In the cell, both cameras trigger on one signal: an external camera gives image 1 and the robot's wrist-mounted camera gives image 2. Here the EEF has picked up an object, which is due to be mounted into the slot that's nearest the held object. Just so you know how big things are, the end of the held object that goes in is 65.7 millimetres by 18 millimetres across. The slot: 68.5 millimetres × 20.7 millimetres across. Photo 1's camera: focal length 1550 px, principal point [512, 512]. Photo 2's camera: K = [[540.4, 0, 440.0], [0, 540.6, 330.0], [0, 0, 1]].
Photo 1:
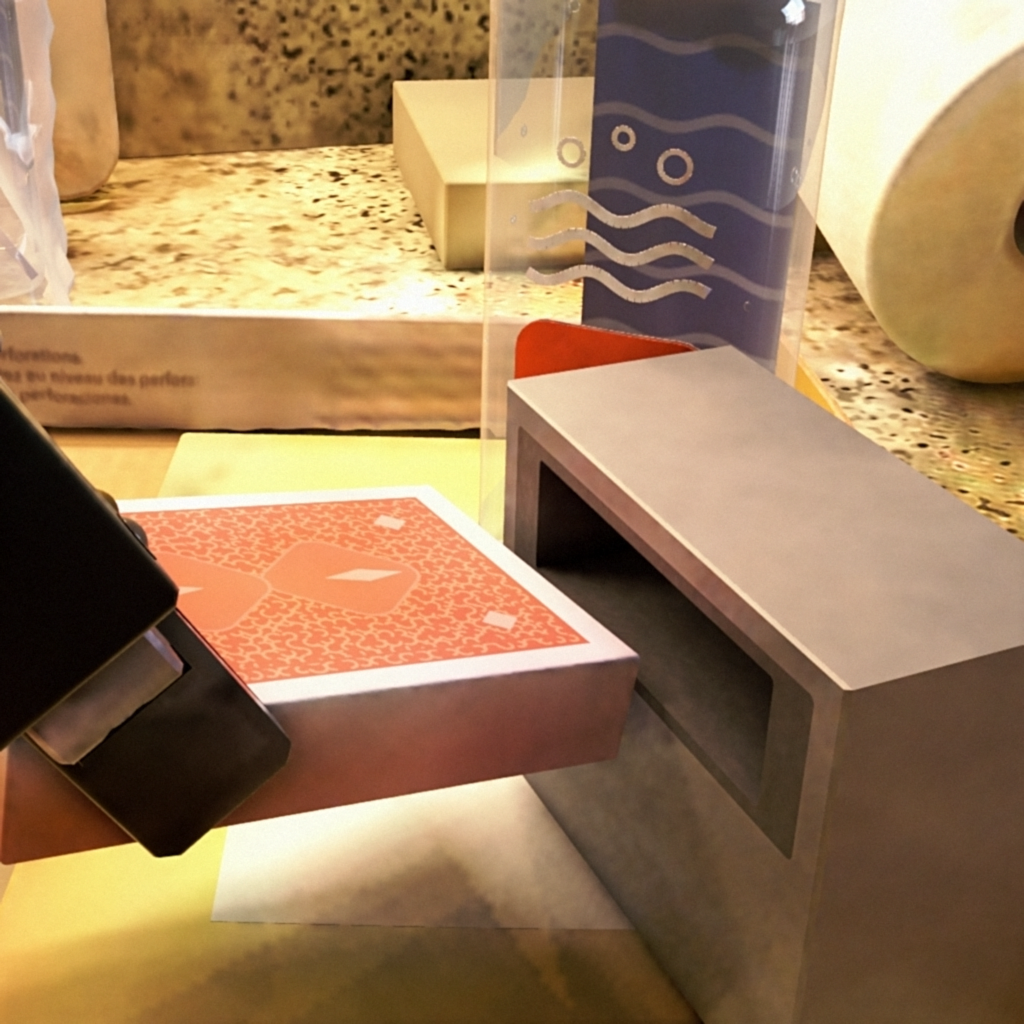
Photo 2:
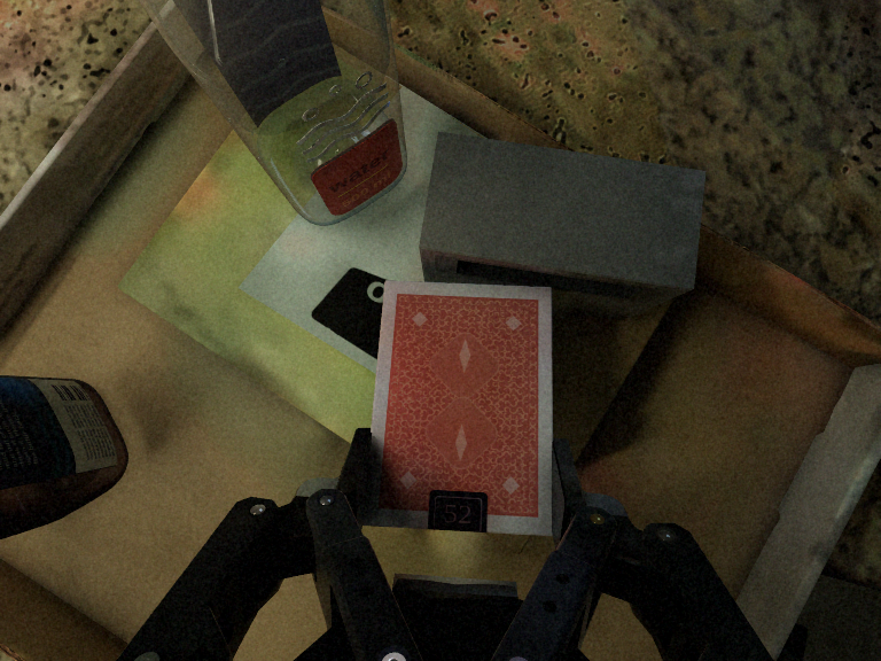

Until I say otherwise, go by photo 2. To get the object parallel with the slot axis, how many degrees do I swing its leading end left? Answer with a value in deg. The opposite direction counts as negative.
-7
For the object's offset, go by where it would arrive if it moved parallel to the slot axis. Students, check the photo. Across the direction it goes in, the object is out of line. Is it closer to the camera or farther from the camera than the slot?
Farther
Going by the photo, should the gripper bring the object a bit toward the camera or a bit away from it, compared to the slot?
A bit toward the camera, 12 mm.
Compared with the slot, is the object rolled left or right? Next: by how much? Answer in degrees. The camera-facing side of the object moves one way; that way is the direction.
left, 2 deg
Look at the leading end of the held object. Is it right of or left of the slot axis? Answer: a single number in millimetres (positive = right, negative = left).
-30
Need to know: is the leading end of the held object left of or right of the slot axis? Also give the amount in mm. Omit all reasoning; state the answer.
left, 30 mm
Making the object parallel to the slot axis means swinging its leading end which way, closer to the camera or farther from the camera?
closer
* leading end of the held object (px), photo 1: [516, 609]
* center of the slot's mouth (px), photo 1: [638, 615]
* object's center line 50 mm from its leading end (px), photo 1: [232, 640]
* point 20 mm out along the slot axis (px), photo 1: [514, 643]
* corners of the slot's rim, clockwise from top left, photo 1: [539, 456], [774, 679], [757, 809], [535, 566]
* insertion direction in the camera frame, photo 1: [0.91, -0.18, 0.38]
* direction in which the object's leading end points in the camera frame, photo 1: [0.84, -0.06, 0.54]
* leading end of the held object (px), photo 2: [467, 291]
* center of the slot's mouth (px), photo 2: [545, 280]
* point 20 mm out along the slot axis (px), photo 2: [538, 331]
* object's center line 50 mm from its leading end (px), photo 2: [462, 413]
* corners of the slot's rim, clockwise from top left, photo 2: [457, 259], [644, 288], [625, 299], [456, 272]
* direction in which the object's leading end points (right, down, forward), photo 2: [0.05, -0.95, 0.31]
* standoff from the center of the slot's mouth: 6 mm
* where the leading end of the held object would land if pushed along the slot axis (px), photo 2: [469, 277]
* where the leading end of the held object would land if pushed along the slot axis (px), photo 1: [549, 602]
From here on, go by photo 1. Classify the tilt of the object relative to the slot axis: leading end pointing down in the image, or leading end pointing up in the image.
down
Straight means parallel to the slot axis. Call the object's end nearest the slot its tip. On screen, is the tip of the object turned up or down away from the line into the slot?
down
